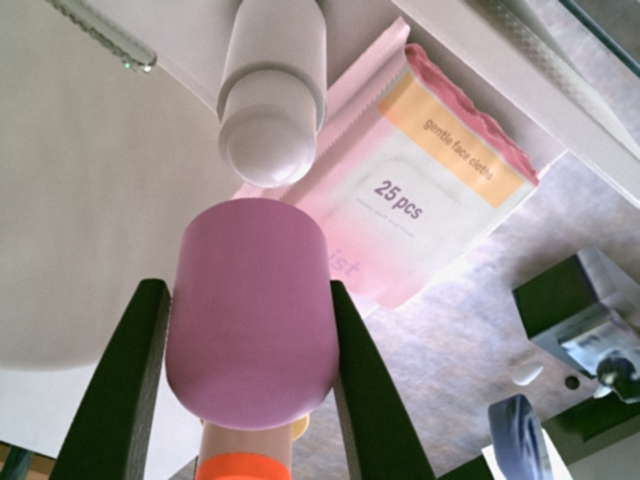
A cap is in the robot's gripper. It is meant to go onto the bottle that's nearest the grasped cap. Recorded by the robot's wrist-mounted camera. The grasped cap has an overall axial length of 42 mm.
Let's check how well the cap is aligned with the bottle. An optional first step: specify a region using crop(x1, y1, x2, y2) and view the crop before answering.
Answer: crop(50, 70, 360, 380)
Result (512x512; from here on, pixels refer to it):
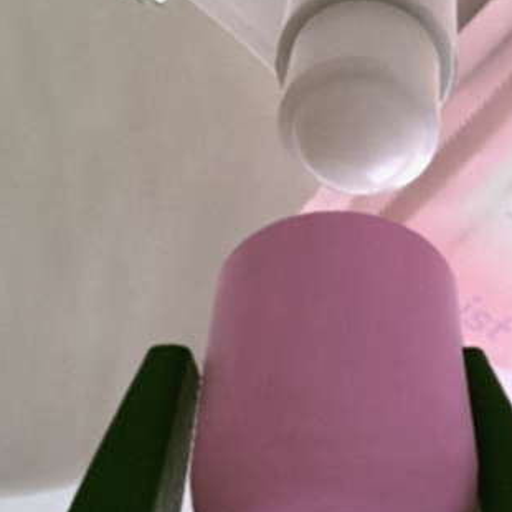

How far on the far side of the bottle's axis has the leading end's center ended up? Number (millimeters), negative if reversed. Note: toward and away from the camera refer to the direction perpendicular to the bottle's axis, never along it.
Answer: 0.2

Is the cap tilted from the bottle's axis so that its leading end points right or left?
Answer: Left

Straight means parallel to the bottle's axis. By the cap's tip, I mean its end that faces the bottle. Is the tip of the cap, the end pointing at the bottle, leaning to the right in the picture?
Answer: No
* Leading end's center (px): (337, 305)
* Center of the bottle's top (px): (355, 163)
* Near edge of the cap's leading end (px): (348, 209)
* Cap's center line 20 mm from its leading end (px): (336, 407)
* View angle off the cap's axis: 43°
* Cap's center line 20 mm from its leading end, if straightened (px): (326, 405)
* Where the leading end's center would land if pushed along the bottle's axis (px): (353, 163)
